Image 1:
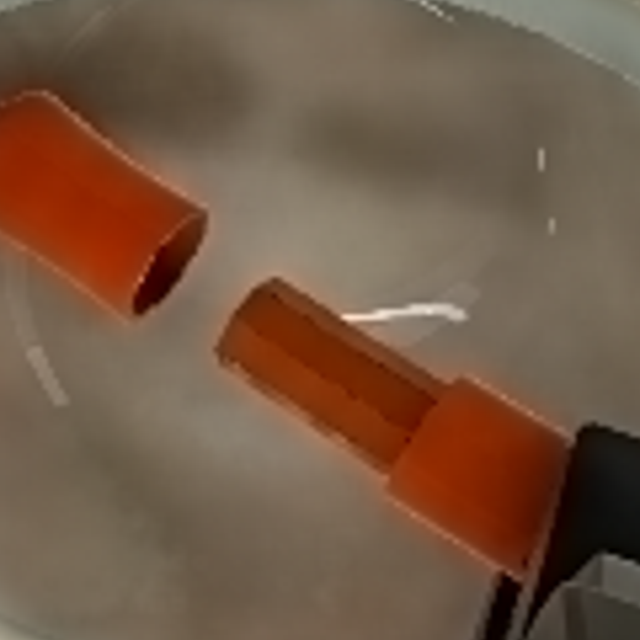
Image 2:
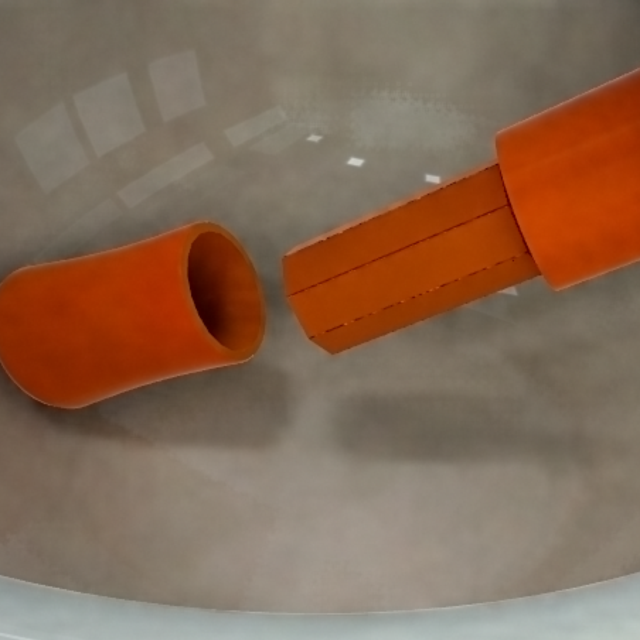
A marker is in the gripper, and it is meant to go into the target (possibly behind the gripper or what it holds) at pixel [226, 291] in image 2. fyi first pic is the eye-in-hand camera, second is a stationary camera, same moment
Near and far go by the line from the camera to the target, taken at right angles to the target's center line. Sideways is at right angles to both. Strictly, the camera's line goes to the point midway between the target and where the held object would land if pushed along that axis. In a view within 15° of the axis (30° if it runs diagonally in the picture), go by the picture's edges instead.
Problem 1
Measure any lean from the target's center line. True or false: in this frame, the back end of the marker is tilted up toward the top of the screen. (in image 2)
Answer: True
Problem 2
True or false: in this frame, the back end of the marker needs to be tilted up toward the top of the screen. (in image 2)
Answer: False
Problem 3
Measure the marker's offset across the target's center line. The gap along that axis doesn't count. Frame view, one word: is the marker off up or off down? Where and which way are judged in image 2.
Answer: down
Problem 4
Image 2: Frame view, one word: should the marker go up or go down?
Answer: up
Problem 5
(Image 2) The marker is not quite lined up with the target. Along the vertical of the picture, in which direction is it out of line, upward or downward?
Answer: Downward
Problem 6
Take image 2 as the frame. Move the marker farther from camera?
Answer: Yes
